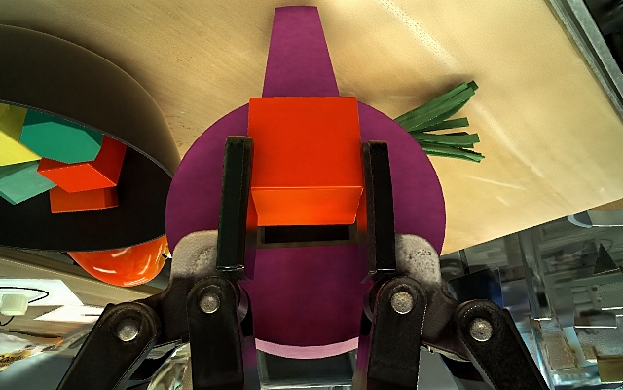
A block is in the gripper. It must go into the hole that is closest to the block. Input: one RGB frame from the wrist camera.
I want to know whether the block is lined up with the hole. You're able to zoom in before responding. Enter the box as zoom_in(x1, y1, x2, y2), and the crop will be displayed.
zoom_in(200, 80, 400, 280)
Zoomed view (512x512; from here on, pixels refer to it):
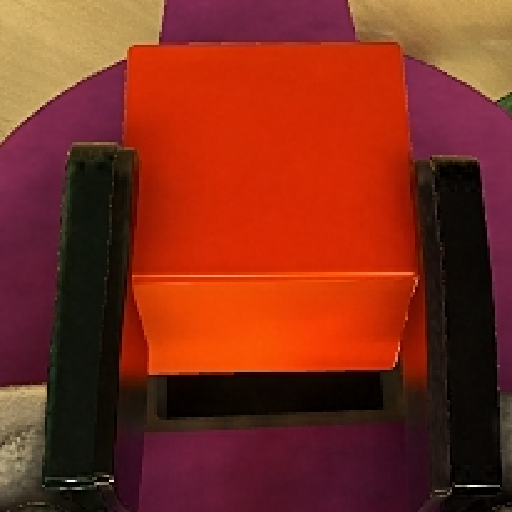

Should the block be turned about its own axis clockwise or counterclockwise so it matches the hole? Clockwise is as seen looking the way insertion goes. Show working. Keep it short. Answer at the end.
Across its leading end, its midline runs from (145, 266) to (387, 262)
Matched to the hole, that would run from (145, 269) to (387, 260)
So it's rolled about 2° clockwise
Answer: counterclockwise

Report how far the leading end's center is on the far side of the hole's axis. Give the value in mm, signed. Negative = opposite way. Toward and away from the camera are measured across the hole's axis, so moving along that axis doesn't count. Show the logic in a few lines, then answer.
Leading end at (267, 264), hole at (271, 307)
Gap along the axis ≈ 16.6 mm
Pushed straight in, it lands at (267, 318)
Its miss has a component of 11.4 px towards the camera
Scale that way ≈ 6.1 px/mm
Offset = 11.4 / 6.1 = 1.9 mm
Answer: -1.9

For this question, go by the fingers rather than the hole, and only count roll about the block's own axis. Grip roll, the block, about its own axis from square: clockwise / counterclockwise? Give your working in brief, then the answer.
Across its leading end, its midline runs from (145, 266) to (387, 262)
Square in the fingers, that would run from (145, 263) to (388, 265)
So it's rolled about 2° counterclockwise
Answer: counterclockwise

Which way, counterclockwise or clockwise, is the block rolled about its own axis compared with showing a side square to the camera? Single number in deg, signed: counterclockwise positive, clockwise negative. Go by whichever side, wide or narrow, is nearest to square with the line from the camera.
1
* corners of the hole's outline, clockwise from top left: (155, 215), (377, 206), (398, 408), (155, 419)
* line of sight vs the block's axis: 27 degrees
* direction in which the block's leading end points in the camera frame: [-0.02, 0.44, 0.90]
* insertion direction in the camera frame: [-0.01, 0.46, 0.89]
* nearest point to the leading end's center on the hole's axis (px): (271, 252)
